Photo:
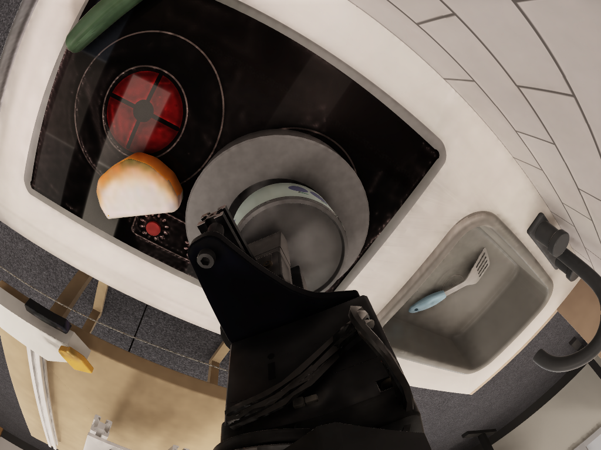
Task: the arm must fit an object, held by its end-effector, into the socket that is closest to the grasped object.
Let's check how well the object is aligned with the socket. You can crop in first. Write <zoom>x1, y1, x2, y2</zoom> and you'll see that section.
<zoom>170, 90, 400, 320</zoom>
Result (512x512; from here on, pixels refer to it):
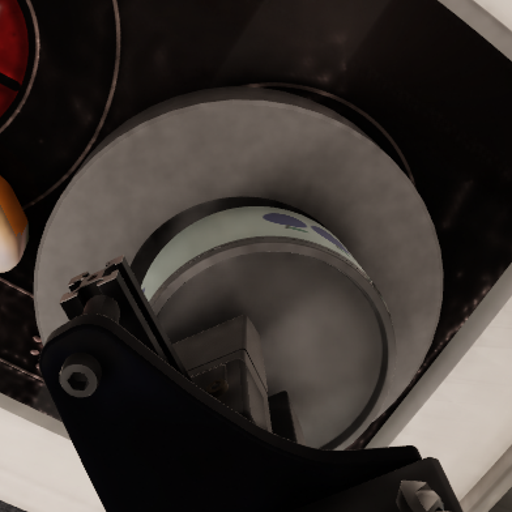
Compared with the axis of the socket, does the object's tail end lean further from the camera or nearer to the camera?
nearer
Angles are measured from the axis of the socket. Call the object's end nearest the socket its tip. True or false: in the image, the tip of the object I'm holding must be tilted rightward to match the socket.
True
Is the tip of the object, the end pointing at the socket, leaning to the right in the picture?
No
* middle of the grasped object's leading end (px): (253, 319)
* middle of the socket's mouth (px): (241, 311)
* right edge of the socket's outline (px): (358, 296)
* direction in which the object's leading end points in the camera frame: [-0.16, -0.37, 0.91]
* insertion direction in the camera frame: [-0.12, -0.45, 0.89]
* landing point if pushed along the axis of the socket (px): (252, 311)
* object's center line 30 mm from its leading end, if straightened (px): (261, 380)
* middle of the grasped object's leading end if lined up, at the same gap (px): (242, 319)
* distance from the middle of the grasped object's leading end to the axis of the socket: 3.0 mm
